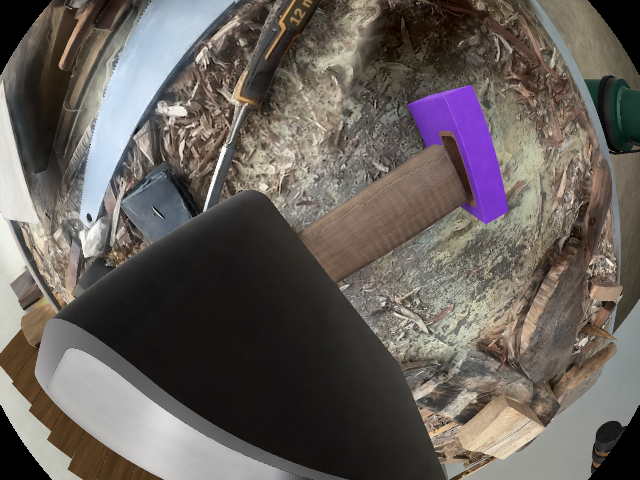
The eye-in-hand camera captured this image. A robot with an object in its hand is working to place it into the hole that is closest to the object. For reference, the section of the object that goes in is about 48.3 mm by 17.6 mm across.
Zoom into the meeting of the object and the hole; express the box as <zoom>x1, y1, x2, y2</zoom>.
<zoom>210, 70, 500, 360</zoom>
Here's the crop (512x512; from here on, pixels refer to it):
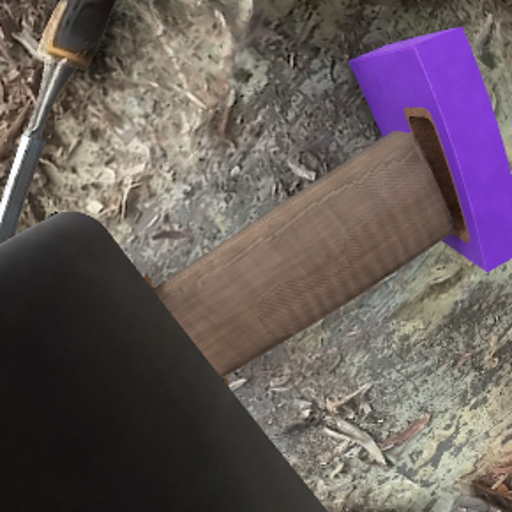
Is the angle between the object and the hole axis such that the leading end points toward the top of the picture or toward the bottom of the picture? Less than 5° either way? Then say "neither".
up
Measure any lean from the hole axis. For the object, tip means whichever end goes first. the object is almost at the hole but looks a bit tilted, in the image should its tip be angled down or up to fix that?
its tip should be angled down.
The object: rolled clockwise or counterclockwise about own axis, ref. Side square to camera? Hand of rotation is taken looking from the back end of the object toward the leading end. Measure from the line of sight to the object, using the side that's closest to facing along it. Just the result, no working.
clockwise
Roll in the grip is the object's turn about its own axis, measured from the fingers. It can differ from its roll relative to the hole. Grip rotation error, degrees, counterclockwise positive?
-3°
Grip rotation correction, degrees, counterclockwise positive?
+3°
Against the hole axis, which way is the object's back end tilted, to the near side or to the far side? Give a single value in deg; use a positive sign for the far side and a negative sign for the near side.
0
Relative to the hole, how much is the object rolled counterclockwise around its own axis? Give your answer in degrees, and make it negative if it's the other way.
-1
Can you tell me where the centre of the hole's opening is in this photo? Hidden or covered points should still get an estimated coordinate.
(439, 175)
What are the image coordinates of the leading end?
(428, 179)
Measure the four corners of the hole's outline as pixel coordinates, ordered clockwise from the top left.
(406, 115), (430, 118), (468, 237), (443, 222)
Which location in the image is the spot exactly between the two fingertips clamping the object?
(176, 338)
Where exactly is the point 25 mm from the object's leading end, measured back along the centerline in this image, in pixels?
(382, 210)
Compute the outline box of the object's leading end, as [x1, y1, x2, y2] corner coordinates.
[396, 128, 458, 231]
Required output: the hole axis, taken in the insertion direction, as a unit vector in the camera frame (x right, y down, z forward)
[0.87, -0.44, -0.22]
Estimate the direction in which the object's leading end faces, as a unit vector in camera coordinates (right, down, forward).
[0.82, -0.53, -0.22]
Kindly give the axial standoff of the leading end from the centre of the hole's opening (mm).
4.4
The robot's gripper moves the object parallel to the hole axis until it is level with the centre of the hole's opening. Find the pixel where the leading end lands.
(436, 175)
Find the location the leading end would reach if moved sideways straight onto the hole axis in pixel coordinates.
(430, 179)
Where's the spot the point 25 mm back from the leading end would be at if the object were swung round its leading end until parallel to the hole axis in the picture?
(378, 204)
